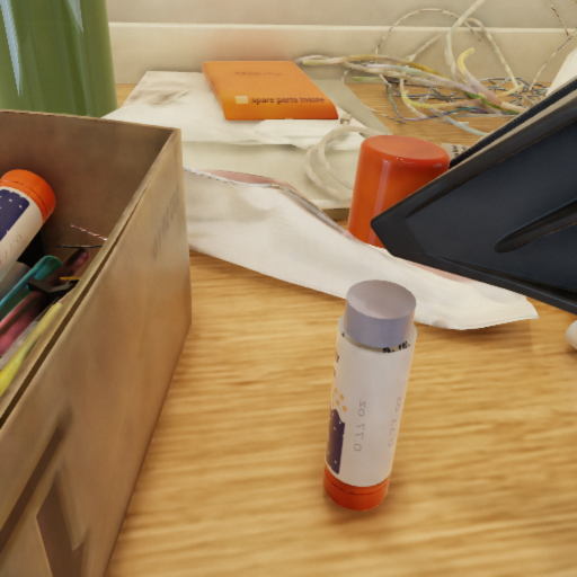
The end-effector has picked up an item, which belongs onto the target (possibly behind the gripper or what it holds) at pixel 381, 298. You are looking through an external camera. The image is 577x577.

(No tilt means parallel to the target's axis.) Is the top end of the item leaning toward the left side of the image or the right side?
Right side
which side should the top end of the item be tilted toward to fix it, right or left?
left
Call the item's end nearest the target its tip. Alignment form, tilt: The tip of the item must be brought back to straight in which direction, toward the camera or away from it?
The tip must be brought back 5° away from the camera.
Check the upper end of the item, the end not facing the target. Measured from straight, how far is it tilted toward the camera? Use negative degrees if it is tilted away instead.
-5°
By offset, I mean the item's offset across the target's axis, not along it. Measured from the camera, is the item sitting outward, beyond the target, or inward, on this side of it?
Outward
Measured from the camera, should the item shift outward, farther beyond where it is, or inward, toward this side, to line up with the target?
Inward
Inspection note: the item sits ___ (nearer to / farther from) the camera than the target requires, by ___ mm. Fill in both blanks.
Farther from, 10.9 mm
